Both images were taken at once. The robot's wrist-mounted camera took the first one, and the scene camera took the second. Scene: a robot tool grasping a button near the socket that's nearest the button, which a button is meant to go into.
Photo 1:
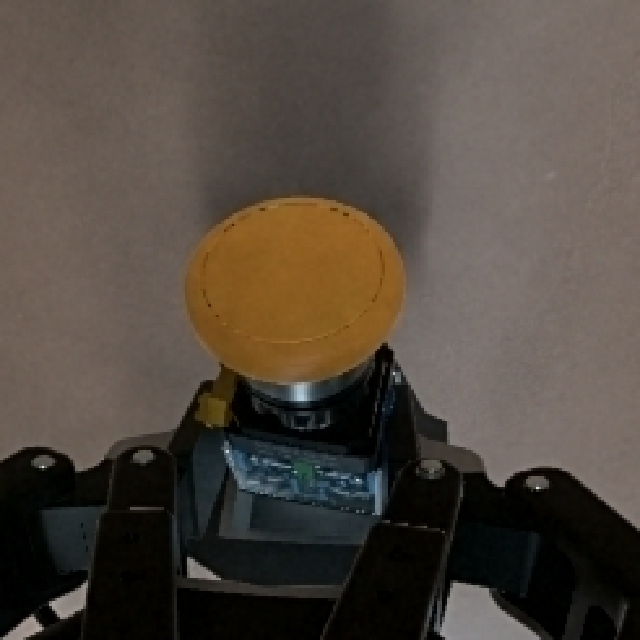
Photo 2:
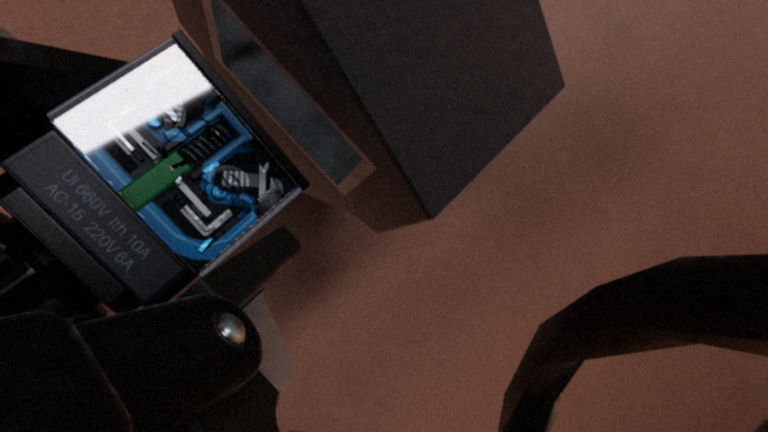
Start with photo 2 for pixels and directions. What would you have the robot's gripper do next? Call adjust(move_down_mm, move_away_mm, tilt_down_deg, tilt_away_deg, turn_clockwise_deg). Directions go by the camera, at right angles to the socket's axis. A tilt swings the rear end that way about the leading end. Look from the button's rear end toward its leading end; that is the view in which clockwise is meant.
adjust(2.5, -1.8, 2, 8, -9)
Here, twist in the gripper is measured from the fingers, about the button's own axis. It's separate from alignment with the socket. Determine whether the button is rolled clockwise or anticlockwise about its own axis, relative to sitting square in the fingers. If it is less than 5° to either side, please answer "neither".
clockwise
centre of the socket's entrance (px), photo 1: (313,481)
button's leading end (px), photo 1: (321,457)
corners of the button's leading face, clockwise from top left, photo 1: (268,400), (399,422), (380,518), (240,491)
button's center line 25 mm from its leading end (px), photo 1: (314,413)
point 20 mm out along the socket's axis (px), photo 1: (307,441)
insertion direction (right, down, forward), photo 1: [0.01, 0.82, 0.58]
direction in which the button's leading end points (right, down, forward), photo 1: [0.01, 0.72, 0.69]
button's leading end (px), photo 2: (236,128)
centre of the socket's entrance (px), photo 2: (283,104)
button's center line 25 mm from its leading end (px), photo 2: (136,203)
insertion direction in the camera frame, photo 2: [0.70, -0.68, 0.24]
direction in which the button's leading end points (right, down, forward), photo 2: [0.66, -0.65, 0.38]
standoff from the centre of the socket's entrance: 10.8 mm
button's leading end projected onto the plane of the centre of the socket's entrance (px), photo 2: (274,96)
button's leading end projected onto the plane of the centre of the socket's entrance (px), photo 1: (324,478)
